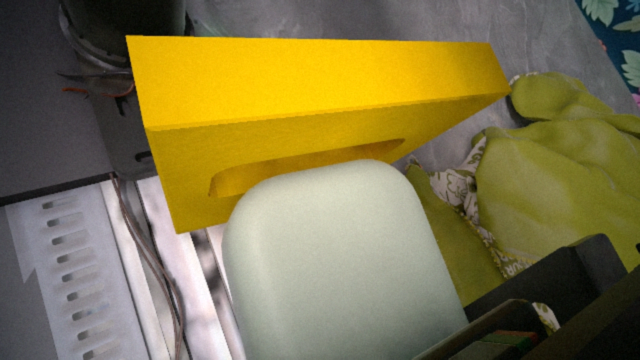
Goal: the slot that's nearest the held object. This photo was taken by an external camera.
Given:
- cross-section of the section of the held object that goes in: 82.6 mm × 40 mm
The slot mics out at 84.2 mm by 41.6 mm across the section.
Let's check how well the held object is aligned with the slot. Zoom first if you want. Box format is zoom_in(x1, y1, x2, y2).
zoom_in(160, 0, 520, 360)
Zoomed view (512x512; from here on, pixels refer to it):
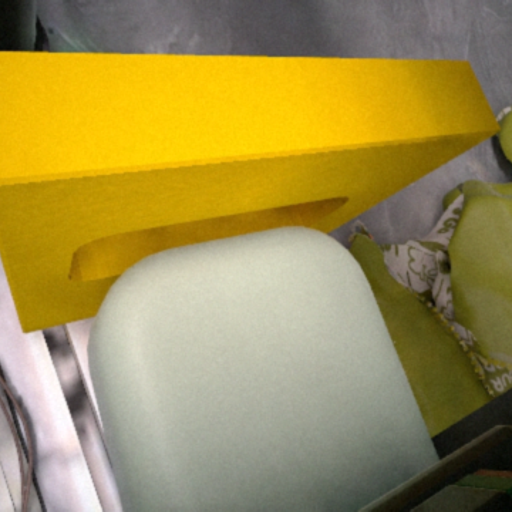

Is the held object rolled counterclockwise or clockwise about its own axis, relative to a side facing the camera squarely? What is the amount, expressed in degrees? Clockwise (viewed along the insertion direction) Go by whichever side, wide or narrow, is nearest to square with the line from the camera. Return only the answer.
Clockwise, 25°

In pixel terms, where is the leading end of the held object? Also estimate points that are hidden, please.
(211, 250)

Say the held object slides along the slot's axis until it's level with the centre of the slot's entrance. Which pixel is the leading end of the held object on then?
(209, 244)

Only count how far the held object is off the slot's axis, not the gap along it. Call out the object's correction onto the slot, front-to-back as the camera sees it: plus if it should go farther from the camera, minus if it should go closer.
-4 mm

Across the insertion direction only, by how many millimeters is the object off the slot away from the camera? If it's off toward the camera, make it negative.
+4 mm

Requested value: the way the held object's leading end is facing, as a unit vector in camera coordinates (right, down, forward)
[-0.30, -0.93, 0.21]

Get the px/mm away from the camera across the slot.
0.8

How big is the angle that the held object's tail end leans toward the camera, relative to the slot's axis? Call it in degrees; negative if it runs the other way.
1

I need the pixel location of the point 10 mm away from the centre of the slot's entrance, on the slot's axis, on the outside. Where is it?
(224, 270)

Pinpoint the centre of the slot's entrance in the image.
(214, 239)

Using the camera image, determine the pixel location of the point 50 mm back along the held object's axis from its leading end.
(263, 412)

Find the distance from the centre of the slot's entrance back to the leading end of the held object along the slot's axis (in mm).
2 mm

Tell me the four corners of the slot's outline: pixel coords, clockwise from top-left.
(75, 240), (362, 192), (292, 238), (66, 285)
